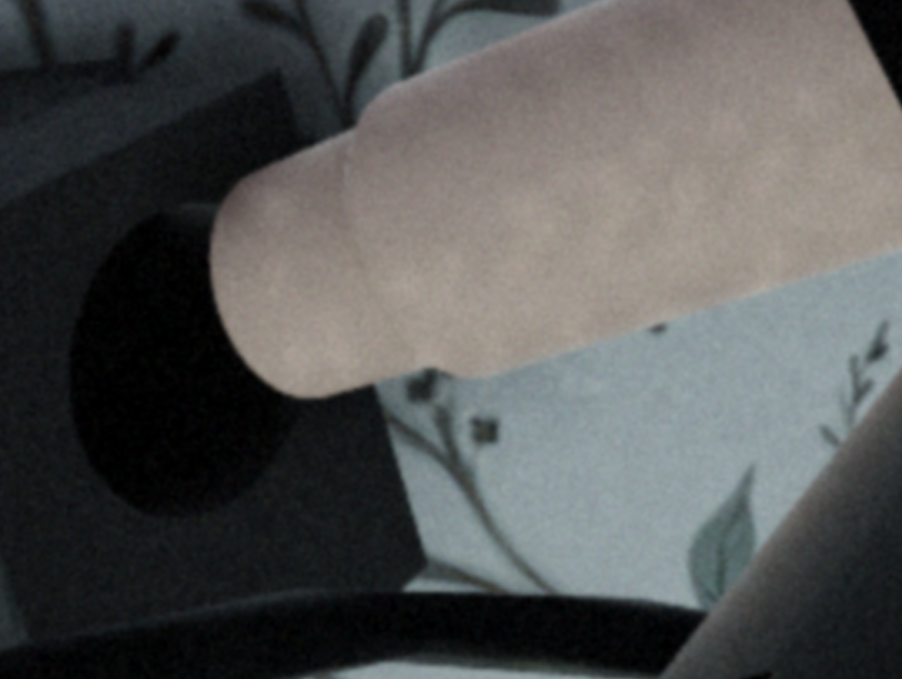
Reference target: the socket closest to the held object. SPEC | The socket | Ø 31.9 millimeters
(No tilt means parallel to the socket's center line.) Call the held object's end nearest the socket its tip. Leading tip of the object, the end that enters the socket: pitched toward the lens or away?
Toward the lens
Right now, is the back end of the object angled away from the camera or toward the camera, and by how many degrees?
Away from the camera, 5 degrees
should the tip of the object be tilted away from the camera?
yes
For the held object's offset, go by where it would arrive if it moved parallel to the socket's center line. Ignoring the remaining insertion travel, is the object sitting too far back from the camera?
Yes.
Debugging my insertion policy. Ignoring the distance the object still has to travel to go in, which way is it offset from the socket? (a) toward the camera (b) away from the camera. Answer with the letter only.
b
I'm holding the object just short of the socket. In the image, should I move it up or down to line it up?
down
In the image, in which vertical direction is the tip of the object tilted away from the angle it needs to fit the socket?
Down
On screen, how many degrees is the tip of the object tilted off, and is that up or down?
14°, down
